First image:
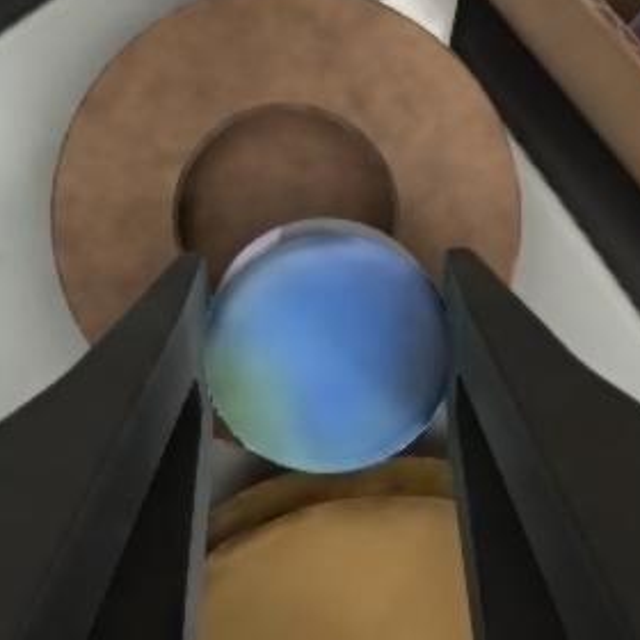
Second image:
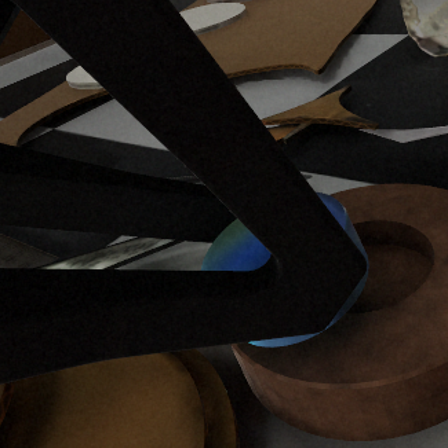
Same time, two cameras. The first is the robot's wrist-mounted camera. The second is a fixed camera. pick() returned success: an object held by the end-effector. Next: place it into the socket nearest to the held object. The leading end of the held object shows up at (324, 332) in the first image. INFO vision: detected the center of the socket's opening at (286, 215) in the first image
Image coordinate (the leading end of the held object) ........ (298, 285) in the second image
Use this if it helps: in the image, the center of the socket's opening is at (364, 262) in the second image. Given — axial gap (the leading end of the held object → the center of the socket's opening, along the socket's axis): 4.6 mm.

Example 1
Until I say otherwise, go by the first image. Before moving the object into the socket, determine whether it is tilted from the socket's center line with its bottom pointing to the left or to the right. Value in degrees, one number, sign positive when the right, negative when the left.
+0.2
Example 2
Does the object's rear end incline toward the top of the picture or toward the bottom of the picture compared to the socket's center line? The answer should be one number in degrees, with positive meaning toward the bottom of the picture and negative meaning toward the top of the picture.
+9.5
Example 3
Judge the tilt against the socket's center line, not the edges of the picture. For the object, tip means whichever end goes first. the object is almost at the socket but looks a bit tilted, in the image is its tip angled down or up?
its tip is angled up.
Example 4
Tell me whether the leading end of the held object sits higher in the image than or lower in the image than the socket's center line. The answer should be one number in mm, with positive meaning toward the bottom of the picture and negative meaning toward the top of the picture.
+14.6
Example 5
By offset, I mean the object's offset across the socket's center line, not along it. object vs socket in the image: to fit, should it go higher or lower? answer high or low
high
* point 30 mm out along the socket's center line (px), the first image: (286, 205)
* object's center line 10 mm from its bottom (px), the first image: (327, 353)
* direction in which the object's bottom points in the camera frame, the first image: [-0.05, -0.01, 1.00]
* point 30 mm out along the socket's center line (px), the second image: (333, 134)
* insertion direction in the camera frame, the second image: [0.19, 0.82, 0.54]
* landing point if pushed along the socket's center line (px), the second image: (304, 302)
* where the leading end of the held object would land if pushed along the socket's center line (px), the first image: (323, 329)
